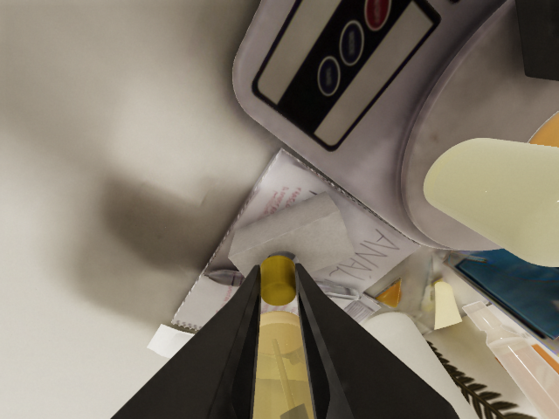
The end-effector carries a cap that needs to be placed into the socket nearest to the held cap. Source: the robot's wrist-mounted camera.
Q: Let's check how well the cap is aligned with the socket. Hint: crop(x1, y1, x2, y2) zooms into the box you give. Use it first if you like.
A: crop(220, 220, 320, 320)
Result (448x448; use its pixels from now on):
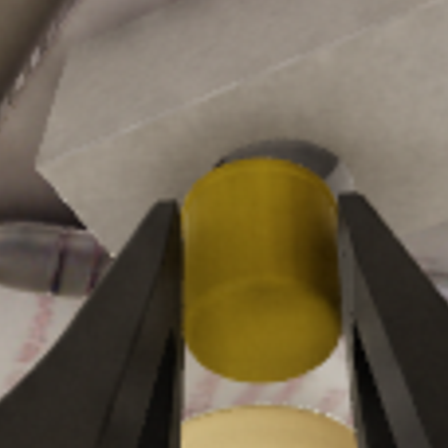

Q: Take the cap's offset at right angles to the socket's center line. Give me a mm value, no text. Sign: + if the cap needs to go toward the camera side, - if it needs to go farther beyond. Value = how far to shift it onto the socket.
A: -5

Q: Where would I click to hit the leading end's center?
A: (259, 216)

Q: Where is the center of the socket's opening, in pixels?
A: (278, 197)

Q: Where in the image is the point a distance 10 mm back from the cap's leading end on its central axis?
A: (261, 275)

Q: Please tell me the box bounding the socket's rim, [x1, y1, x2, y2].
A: [201, 138, 354, 251]

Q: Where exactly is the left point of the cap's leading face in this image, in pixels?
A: (181, 221)

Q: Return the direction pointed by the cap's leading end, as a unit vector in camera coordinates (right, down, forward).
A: [-0.03, -0.46, 0.89]

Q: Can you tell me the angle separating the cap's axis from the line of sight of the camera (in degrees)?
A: 45.7

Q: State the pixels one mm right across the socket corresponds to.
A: 6.6

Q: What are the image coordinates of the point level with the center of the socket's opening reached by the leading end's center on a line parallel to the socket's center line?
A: (257, 174)

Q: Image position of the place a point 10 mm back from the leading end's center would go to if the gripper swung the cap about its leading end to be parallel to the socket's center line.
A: (262, 275)
